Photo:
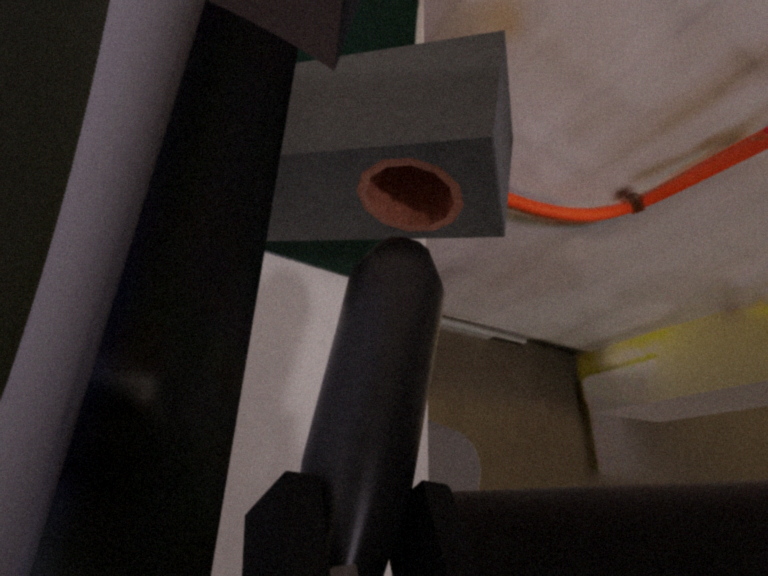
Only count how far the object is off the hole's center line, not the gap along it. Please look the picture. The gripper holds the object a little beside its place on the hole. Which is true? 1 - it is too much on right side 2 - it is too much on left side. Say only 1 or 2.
1

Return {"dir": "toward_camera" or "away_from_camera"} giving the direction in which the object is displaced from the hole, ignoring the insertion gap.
{"dir": "toward_camera"}

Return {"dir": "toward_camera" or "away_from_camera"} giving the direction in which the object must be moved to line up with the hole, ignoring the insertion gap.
{"dir": "away_from_camera"}

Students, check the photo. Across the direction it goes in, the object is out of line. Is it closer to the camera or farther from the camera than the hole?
Closer

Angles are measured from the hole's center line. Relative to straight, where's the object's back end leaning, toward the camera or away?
It's leaning away from the camera.

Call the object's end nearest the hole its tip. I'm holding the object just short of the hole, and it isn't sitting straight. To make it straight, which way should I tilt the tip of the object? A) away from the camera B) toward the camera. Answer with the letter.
A
